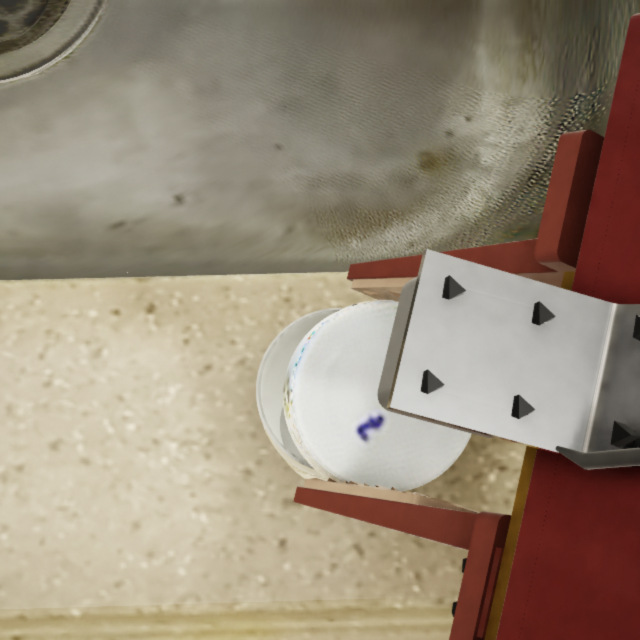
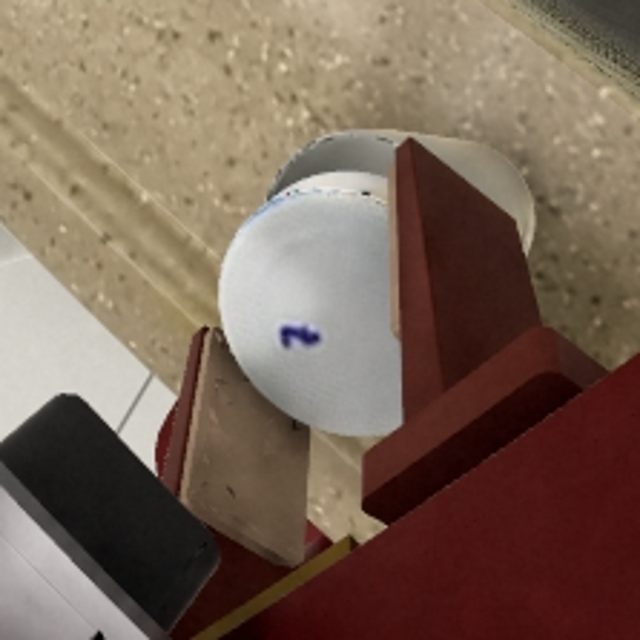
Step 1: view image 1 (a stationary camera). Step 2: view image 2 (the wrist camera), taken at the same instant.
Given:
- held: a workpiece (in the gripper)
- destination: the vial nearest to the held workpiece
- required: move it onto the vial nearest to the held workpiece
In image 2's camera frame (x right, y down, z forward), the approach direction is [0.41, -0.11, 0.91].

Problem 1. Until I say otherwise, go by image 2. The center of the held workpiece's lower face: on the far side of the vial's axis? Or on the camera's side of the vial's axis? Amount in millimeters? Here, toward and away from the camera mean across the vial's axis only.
2 mm to the camera's side
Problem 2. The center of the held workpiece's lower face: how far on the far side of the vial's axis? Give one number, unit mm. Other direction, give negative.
-2
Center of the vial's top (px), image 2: [355, 243]
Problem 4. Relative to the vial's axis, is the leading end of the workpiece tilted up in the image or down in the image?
Up
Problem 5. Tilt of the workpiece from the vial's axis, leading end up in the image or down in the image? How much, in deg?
14° up
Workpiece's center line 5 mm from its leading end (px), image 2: [349, 307]
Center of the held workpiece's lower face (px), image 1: [376, 398]
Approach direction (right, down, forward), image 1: [0.01, 0.23, 0.97]
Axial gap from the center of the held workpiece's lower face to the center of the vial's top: 8 mm
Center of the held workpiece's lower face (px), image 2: [359, 296]
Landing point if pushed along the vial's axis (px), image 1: [375, 404]
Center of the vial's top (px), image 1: [340, 389]
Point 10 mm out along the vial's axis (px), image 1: [340, 380]
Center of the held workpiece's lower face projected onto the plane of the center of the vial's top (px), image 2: [378, 290]
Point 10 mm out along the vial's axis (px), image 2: [329, 250]
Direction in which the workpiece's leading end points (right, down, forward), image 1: [-0.20, 0.12, 0.97]
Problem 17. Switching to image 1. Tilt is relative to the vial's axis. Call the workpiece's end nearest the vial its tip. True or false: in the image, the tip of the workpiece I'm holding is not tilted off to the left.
False
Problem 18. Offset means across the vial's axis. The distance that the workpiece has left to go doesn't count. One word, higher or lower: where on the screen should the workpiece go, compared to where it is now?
higher
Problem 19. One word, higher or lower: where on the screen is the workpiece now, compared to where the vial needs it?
lower
